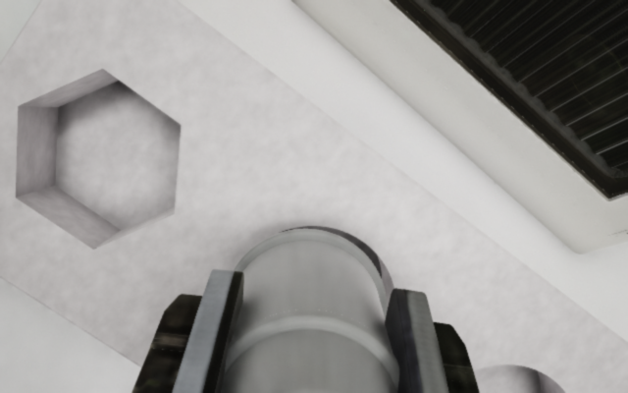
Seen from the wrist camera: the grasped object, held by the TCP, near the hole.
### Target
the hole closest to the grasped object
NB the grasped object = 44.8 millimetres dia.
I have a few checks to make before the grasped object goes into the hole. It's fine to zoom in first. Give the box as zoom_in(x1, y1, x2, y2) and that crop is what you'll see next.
zoom_in(160, 13, 540, 393)
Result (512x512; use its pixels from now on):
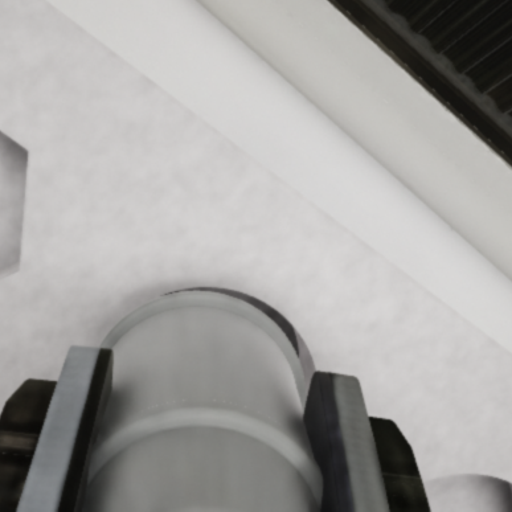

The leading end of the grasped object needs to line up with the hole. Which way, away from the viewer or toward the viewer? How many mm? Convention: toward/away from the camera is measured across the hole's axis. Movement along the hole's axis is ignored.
away, 3 mm

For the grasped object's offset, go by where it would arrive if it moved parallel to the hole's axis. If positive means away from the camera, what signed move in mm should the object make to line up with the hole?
+3 mm

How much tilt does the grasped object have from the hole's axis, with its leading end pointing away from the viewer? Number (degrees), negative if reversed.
0

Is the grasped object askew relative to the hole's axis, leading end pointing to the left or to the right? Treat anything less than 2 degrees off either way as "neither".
neither

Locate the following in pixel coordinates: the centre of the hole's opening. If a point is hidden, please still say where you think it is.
(204, 399)

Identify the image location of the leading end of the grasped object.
(195, 395)

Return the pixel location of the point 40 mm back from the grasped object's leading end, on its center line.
(199, 493)

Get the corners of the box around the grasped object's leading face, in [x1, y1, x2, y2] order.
[86, 289, 303, 496]

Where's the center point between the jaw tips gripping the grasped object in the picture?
(203, 406)

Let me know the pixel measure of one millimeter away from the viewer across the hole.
4.4

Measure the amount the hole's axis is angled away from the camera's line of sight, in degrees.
22 degrees

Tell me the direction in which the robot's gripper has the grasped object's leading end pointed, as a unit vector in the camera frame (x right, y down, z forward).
[-0.03, -0.16, 0.99]

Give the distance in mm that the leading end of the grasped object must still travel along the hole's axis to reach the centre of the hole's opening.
5 mm

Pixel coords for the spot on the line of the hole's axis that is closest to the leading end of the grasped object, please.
(206, 409)

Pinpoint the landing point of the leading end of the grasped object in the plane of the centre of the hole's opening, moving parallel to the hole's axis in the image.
(194, 385)
